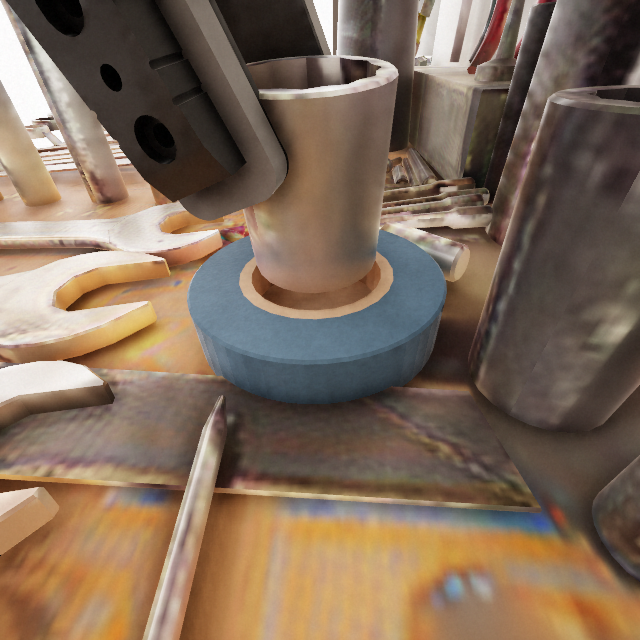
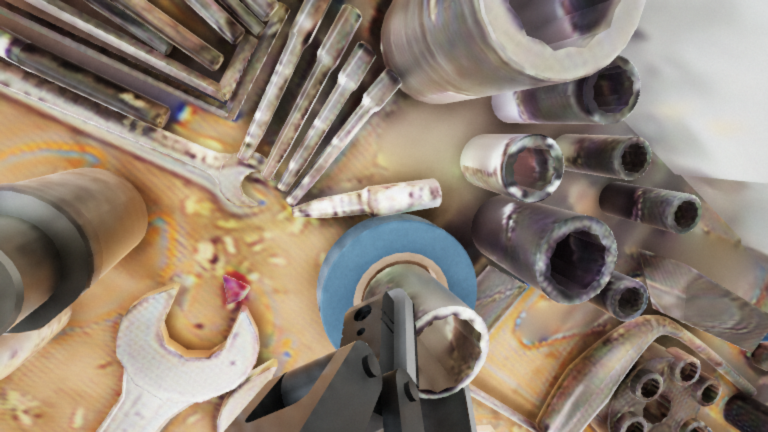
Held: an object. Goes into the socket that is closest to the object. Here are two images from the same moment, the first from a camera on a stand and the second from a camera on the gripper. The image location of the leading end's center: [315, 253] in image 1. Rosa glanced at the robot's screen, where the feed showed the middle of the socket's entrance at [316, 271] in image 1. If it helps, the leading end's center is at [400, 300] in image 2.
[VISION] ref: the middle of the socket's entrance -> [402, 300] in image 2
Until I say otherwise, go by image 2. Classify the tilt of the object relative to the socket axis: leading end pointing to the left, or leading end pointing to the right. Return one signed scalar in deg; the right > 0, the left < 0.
-5
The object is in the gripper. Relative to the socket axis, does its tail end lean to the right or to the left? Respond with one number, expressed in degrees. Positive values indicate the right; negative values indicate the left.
+5
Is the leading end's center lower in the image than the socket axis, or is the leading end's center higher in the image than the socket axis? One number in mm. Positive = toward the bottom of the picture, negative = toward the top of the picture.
-2
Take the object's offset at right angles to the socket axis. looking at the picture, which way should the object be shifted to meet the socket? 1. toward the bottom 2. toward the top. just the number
1
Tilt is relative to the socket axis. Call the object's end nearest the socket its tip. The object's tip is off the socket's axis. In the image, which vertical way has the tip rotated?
Up
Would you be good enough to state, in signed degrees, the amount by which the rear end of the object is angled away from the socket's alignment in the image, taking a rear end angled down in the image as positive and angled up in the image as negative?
+5°
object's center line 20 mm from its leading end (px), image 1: [311, 180]
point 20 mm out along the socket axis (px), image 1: [312, 197]
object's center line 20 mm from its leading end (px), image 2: [419, 324]
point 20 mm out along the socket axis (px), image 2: [417, 320]
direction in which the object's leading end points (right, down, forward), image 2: [-0.33, -0.27, 0.91]
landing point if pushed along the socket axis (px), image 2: [397, 297]
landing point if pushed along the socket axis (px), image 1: [316, 266]
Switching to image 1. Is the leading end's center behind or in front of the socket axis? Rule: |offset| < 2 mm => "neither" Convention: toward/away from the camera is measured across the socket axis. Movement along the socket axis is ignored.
behind
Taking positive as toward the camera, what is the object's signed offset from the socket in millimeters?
-3 mm
